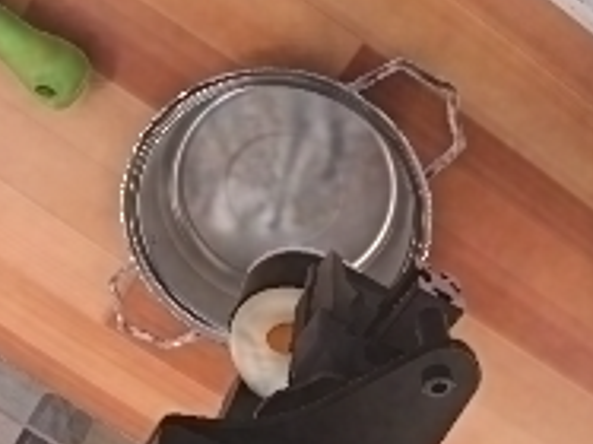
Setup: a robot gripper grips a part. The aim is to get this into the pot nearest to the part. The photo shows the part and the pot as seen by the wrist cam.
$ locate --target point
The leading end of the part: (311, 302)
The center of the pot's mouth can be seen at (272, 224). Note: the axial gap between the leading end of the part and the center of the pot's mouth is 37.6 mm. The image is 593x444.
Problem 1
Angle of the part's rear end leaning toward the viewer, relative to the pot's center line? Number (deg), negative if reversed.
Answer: -1
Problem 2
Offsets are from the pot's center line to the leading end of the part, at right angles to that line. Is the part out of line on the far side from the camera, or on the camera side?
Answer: On the far side from the camera, 2.2 mm.
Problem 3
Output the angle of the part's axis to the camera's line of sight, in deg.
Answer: 31°
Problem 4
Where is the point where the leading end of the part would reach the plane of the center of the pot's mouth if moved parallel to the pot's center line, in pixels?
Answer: (321, 242)
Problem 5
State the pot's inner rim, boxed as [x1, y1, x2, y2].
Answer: [124, 73, 427, 353]
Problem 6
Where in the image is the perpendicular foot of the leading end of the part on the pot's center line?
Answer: (254, 281)
